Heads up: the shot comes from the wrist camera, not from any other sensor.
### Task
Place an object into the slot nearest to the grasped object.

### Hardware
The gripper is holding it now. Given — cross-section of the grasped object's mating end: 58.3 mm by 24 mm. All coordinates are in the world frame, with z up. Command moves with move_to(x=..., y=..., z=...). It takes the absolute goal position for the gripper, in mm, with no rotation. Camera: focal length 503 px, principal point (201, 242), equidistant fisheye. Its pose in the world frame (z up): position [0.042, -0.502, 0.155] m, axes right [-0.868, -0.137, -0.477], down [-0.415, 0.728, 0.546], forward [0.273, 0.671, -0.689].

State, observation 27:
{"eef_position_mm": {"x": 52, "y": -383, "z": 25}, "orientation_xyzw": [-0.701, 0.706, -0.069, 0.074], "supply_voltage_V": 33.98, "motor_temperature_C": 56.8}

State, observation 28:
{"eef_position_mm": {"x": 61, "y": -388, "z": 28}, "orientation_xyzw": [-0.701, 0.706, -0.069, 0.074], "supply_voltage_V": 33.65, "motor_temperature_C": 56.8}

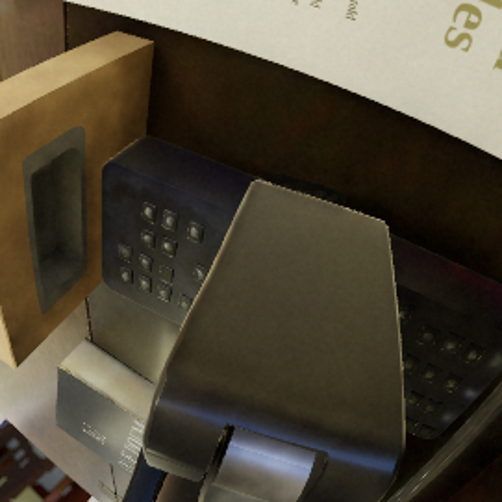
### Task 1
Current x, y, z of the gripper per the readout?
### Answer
{"x": 61, "y": -388, "z": 28}
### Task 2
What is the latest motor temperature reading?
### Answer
56.8 C
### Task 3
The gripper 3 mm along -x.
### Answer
move_to(x=58, y=-388, z=28)
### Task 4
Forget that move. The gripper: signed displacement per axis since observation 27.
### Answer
{"x": 9, "y": -5, "z": 3}
